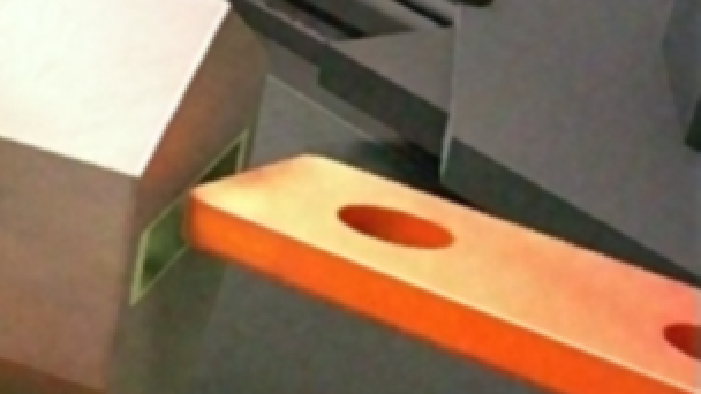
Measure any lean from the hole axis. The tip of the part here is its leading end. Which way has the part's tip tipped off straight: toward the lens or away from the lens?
Away from the lens, by 13.0°.
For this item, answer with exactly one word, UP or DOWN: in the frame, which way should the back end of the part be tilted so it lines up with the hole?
UP
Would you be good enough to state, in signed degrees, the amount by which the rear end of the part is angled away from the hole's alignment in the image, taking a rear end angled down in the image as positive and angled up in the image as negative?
+4.2°
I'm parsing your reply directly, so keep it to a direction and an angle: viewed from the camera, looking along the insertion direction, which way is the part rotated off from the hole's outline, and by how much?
clockwise 7.0°
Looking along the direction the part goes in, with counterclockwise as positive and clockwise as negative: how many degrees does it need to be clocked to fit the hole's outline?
7.0°
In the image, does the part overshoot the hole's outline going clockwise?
Yes.
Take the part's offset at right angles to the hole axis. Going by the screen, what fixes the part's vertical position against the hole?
Bring it lower
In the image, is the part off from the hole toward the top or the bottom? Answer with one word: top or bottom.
top
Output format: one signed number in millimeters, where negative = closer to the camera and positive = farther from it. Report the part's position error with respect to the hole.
-3
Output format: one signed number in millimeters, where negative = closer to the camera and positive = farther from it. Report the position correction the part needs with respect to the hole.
3
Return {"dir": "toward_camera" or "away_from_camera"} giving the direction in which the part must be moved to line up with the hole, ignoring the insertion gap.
{"dir": "away_from_camera"}
